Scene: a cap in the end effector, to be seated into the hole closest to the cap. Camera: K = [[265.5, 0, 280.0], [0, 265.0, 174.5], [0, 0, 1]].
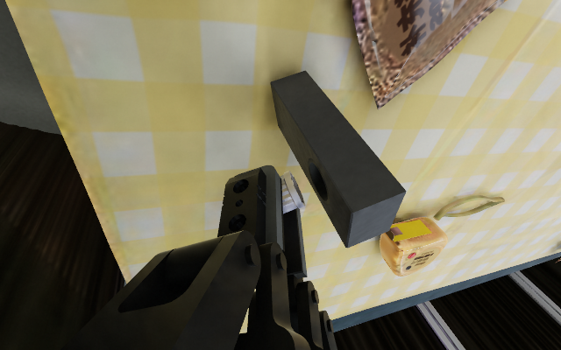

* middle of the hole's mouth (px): (318, 181)
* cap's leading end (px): (297, 188)
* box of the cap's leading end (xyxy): [289, 170, 305, 206]
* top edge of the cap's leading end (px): (289, 170)
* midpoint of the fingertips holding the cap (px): (265, 203)
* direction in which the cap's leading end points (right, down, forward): [0.90, -0.41, -0.14]
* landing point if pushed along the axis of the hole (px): (316, 180)
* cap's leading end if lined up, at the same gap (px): (298, 189)
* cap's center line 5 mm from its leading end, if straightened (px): (286, 192)
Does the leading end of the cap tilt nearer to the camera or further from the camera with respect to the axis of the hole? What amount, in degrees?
14.7 degrees nearer
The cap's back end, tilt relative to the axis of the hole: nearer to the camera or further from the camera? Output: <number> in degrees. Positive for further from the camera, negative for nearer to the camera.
14.7
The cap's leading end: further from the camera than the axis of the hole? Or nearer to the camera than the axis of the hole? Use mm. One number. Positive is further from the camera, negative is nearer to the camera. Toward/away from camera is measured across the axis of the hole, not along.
2
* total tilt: 14.9 degrees
